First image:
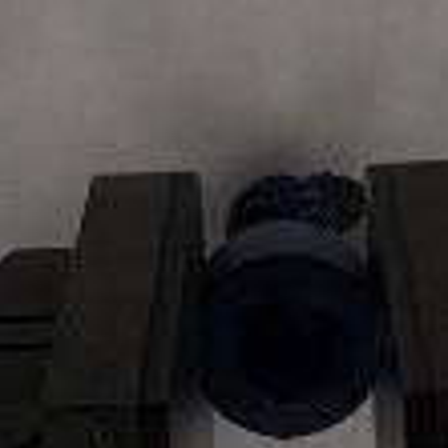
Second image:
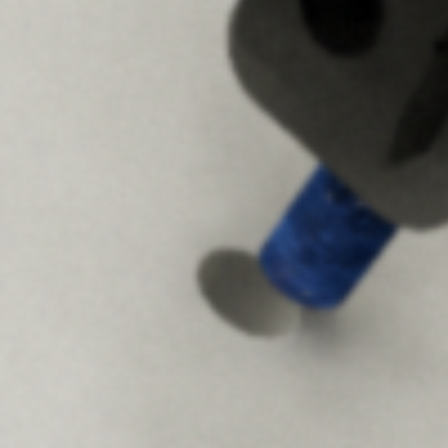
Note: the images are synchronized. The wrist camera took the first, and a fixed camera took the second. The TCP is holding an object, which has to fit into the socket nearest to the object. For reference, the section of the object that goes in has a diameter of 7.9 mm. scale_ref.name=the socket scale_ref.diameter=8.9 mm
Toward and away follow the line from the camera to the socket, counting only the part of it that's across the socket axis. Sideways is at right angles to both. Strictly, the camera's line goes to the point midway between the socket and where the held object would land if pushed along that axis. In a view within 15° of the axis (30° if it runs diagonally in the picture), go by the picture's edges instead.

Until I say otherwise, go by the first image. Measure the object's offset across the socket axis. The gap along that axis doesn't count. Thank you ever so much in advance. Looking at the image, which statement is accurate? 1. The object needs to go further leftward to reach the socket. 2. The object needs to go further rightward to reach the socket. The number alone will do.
2

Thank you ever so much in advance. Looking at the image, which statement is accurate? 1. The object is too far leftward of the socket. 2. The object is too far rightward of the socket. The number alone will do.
1

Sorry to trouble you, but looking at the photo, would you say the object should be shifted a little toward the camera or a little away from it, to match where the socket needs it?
away

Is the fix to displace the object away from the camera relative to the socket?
Yes
